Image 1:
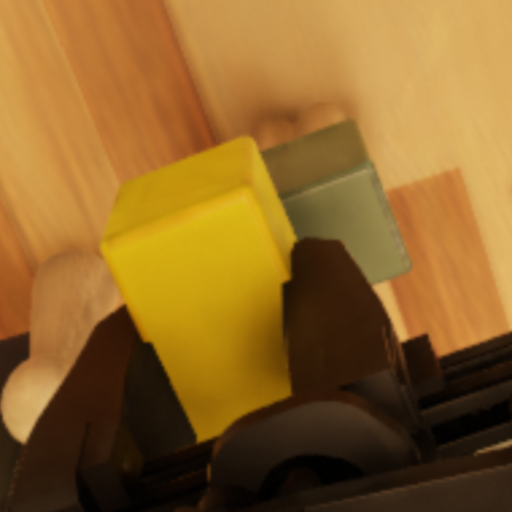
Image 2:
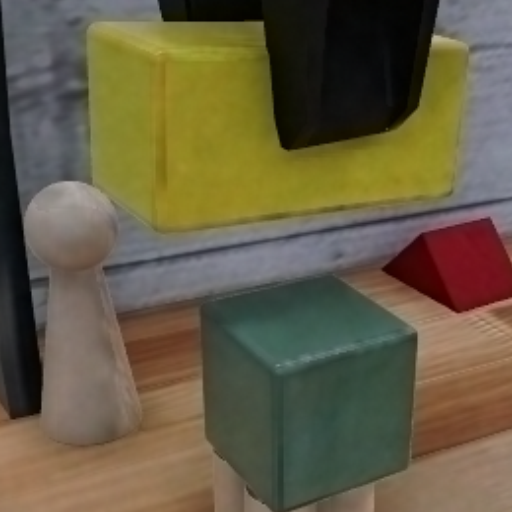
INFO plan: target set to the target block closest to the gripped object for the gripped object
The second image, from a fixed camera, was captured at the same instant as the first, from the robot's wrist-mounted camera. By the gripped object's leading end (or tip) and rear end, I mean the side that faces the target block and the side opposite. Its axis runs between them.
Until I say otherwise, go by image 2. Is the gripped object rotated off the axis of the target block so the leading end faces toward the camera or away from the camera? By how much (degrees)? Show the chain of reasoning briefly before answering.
If it were straight, the gripped object would be seen about 71° from end-on
It's seen about 74° from end-on
Its rear end leans 74 - 71 = 3° away from the camera, so its leading end points toward the camera
Final answer: 3° toward
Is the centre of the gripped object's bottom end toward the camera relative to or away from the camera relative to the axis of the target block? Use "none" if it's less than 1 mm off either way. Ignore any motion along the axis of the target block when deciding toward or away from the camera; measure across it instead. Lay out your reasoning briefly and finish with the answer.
Image 2: leading end at (279, 194), target block at (306, 313)
Image 1: leading end at (241, 287), target block at (331, 241)
Let g be the gap along the axis, d the offset away from image 2's camera, and s the offset to the right in image 2
s ≈ -4.8 mm
In image 2 it looks 21.7 mm out along the axis: 0.9 g + 0.43 d + 0.01 s = 21.7
In image 1 it looks -19.8 mm across the axis (right is positive): -0.94 d + 0.35 s = -19.8
Solving: g = 15.0 mm, d = 19.3 mm
Final answer: Away
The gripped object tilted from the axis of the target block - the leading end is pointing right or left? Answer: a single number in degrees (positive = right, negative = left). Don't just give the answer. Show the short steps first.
Leading end at (279, 194)
10 mm back along its center line: (281, 140)
If it were straight, that would be at (279, 140)
The difference has a component of 2.4 px right
At about 5.63 px/mm, that's 2.4 / 5.63 = 0.4 mm
Its rear end leans asin(0.4 / 10) = 2° that way, so its leading end points left
Final answer: -2
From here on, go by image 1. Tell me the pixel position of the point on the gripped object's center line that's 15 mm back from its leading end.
(241, 325)
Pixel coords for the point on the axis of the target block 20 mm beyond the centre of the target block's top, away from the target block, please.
(342, 289)
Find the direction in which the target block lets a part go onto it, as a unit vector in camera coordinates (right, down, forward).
[-0.03, -0.25, 0.97]
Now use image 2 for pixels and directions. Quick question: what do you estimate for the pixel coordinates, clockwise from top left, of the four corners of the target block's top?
(194, 299), (333, 269), (423, 328), (273, 368)
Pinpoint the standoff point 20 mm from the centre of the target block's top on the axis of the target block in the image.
(307, 203)
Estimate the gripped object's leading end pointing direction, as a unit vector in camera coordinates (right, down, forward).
[-0.08, 0.91, 0.41]
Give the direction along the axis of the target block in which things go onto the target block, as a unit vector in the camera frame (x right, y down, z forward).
[-0.04, 0.89, 0.45]
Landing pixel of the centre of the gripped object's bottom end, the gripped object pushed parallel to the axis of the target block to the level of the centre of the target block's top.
(279, 270)
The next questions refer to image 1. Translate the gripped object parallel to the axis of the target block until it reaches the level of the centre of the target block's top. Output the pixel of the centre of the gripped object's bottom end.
(240, 251)
